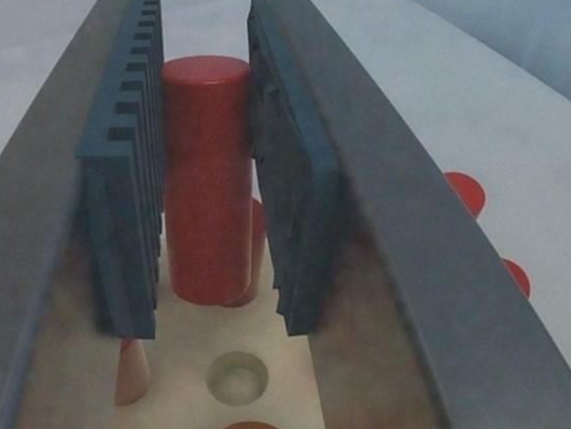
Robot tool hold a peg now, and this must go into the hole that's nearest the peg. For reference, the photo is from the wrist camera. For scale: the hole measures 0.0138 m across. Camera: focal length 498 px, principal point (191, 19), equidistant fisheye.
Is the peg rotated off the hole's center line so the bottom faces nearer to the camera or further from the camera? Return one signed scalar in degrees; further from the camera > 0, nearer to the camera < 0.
-18
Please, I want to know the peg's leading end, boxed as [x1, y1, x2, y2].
[169, 257, 250, 307]
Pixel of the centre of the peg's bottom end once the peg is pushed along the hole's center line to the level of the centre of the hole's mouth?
(211, 352)
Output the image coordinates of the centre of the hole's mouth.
(237, 377)
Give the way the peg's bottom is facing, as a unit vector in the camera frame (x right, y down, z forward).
[0.03, 0.98, 0.19]
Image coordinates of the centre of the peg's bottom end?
(209, 280)
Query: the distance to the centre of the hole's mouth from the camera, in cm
12.1 cm
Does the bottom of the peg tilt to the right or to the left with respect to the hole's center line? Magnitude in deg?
right, 1°
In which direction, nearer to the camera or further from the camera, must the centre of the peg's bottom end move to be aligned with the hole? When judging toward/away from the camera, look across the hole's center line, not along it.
nearer
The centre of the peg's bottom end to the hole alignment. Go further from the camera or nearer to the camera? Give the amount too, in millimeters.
nearer, 6.3 mm
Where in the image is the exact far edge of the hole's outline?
(237, 350)
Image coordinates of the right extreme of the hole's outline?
(268, 376)
